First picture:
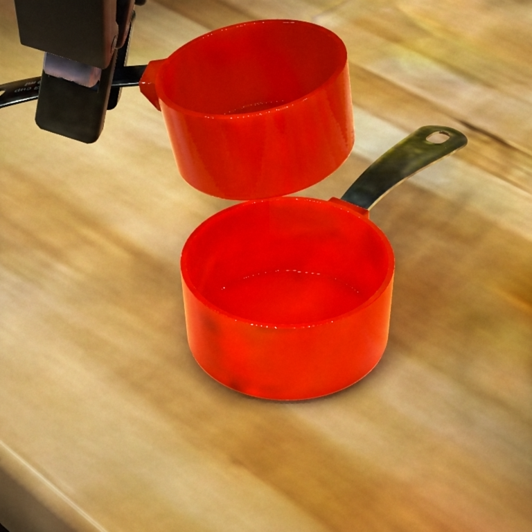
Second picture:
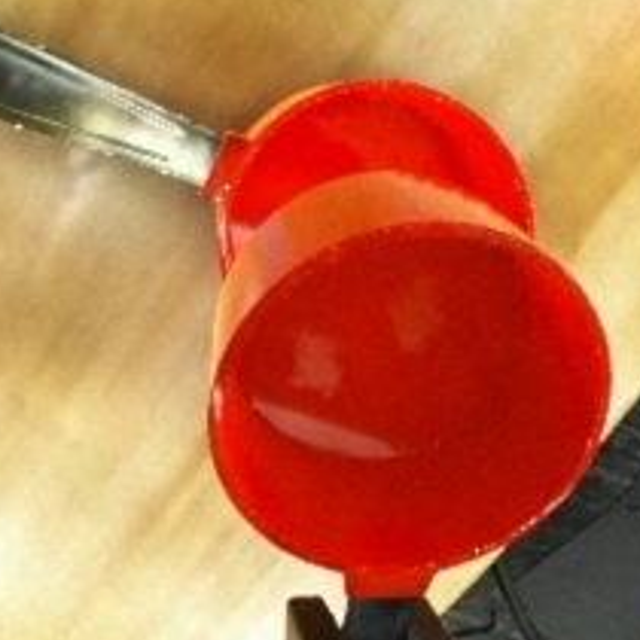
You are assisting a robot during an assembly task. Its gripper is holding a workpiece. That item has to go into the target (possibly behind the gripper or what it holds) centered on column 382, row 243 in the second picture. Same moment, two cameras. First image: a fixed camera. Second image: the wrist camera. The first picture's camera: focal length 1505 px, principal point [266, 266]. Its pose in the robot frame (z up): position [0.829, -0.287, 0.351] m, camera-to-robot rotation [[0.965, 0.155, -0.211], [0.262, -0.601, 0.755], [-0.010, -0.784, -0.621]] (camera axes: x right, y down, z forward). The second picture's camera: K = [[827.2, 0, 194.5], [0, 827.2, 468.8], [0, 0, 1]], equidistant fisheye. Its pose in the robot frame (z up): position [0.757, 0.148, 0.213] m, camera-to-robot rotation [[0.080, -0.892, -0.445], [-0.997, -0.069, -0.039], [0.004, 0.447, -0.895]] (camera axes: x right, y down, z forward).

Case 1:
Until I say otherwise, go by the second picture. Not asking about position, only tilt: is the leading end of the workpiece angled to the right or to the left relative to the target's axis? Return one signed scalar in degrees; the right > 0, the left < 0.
0
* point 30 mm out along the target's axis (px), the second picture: [417, 274]
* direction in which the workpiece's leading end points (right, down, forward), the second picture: [0.00, -0.58, 0.82]
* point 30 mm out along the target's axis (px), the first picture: [287, 186]
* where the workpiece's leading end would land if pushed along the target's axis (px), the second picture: [344, 280]
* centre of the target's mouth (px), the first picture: [287, 258]

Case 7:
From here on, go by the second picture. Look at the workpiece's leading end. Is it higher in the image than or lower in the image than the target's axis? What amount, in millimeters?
lower, 8.5 mm

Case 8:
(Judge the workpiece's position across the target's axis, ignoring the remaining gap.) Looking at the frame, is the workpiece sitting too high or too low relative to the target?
Too low

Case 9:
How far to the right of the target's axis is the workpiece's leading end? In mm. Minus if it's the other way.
-8.1
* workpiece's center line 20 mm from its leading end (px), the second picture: [403, 383]
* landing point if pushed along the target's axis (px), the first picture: [267, 241]
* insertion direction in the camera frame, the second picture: [0.00, -0.45, 0.89]
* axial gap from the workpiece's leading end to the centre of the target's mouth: 37.2 mm
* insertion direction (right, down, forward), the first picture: [0.01, 0.78, 0.62]
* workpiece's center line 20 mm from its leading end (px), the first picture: [256, 99]
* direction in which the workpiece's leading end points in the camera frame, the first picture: [0.16, 0.80, 0.58]

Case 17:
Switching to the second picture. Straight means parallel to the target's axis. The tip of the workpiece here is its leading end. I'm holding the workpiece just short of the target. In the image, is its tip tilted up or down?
Up
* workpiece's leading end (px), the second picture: [380, 328]
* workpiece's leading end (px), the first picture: [265, 151]

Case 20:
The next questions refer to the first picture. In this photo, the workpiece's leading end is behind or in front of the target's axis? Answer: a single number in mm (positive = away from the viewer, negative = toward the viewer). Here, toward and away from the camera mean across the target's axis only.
9.6

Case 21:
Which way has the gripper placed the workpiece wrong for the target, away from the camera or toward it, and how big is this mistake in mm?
Away from the camera, 9.6 mm.
